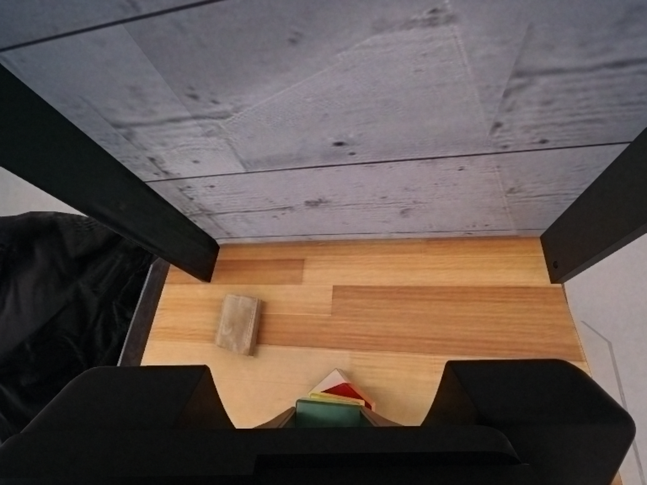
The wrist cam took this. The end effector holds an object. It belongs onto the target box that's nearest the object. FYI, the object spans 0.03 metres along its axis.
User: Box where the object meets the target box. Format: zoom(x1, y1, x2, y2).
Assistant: zoom(280, 355, 410, 485)
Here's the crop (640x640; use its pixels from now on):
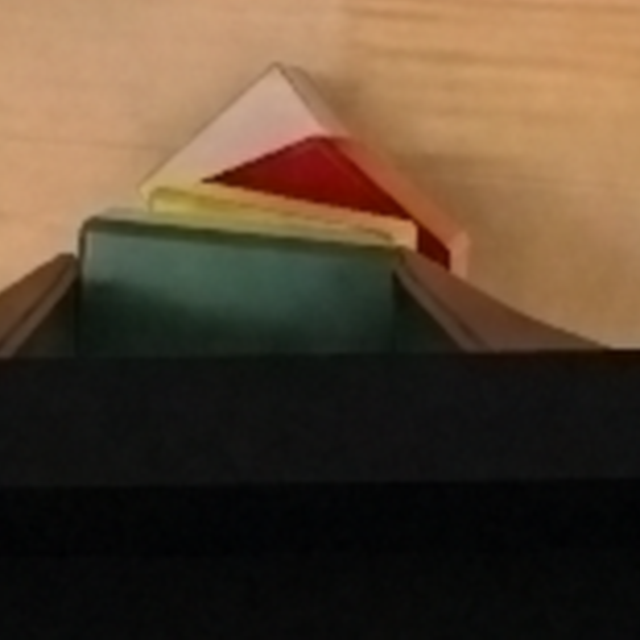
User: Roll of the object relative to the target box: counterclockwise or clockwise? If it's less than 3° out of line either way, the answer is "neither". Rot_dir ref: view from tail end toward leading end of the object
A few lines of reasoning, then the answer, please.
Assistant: Across its leading end, its midline runs from [87, 362] to [371, 391]
Matched to the target box, that would run from [89, 348] to [370, 405]
So it's rolled about 5° counterclockwise
Answer: counterclockwise
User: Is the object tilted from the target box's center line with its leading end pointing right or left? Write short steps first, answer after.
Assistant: Leading end at [229, 376]
10 mm back along its center line: [229, 390]
If it were straight, that would be at [208, 391]
The difference has a component of 20.8 px right
At about 10.18 px/mm, that's 20.8 / 10.18 = 2.0 mm
Its tail end leans asin(2.0 / 10) = 12° that way, so its leading end points left
Answer: left
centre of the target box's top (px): [251, 360]
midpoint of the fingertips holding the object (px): [221, 290]
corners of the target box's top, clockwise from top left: [150, 186], [398, 237], [364, 555], [101, 486]
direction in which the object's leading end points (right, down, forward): [0.00, 0.42, 0.91]
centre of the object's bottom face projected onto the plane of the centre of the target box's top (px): [249, 362]
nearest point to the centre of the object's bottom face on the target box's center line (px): [230, 374]
